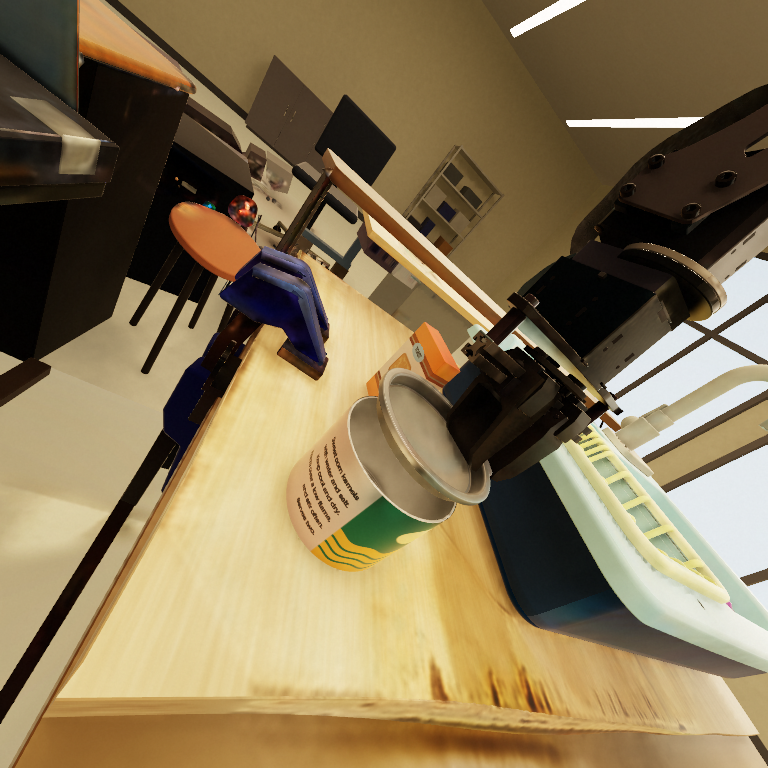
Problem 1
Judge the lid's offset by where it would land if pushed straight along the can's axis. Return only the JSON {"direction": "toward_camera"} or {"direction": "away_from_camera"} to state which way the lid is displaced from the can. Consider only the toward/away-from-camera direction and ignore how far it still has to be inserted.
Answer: {"direction": "away_from_camera"}
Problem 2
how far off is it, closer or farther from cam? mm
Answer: farther, 3.1 mm
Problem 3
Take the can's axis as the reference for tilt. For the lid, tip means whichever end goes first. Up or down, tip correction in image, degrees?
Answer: Down 3.4°
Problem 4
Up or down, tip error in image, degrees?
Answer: Up 3.4°
